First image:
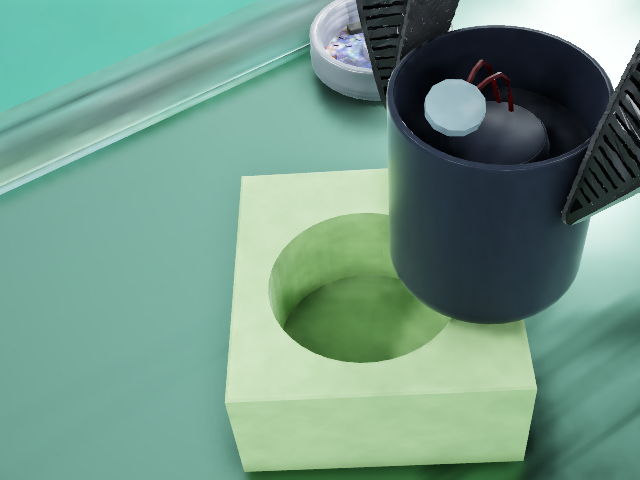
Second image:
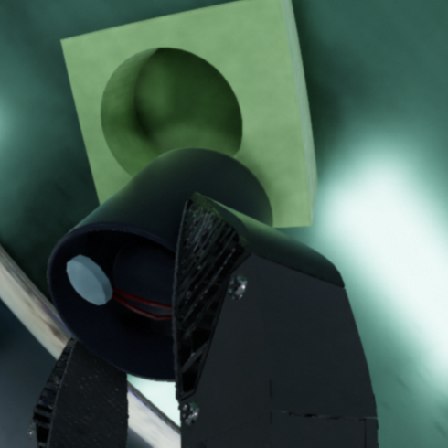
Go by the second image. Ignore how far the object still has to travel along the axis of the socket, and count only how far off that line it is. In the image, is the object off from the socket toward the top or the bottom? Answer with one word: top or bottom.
bottom

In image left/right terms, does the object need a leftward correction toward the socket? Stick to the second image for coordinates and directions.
Yes

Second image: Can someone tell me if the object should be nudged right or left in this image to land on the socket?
It should be nudged left.
